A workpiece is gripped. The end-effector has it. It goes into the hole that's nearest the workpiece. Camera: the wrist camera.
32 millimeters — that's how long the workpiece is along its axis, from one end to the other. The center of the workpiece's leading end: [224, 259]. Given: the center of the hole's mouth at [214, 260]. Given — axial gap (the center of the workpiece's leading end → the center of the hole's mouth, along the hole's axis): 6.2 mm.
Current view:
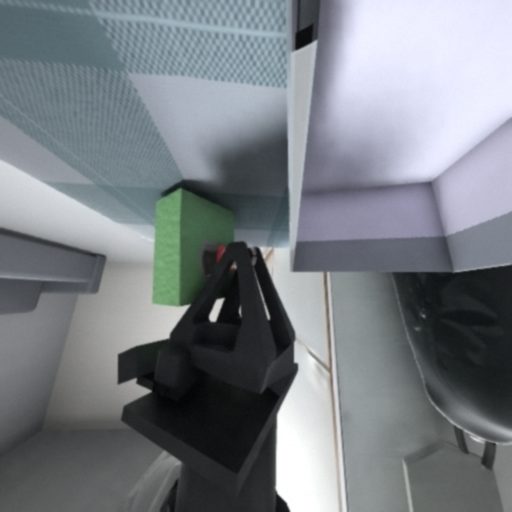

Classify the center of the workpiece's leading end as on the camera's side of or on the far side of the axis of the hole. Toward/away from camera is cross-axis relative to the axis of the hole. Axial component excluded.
far side

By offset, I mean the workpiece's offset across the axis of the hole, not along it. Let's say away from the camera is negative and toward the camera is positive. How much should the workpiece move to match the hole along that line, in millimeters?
+6.2 mm
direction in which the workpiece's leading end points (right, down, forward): [-0.83, 0.10, 0.54]

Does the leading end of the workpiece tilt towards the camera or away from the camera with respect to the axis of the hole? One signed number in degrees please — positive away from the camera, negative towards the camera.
0
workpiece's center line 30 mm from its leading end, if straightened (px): [253, 255]
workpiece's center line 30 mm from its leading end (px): [253, 255]
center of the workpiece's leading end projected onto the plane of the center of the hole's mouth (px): [219, 259]
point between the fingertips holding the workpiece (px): [245, 245]
